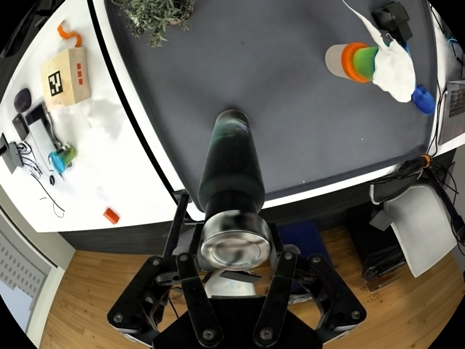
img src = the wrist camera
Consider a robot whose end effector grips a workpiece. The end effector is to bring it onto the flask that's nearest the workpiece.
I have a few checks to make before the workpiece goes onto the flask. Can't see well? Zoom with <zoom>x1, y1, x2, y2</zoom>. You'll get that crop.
<zoom>170, 170, 280, 280</zoom>
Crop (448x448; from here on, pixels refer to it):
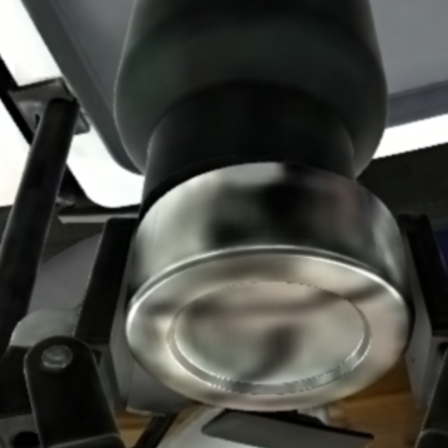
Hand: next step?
Tilt the workpiece's back end 4.8 degrees to the far side, pivoting on its leading end. Shift the workpiece 3.9 mm left. Then guide it straight on.
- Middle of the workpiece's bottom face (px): [268, 259]
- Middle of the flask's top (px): [249, 233]
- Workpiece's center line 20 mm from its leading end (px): [269, 336]
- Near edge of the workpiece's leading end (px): [269, 160]
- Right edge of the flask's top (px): [362, 231]
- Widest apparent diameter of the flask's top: 223 px
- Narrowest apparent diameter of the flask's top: 138 px
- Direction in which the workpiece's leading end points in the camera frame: [0.00, -0.50, 0.86]
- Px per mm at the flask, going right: 4.6
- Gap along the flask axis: 7.0 mm
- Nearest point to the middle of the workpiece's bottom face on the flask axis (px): [249, 258]
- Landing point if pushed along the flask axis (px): [267, 233]
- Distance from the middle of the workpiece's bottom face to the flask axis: 3.9 mm
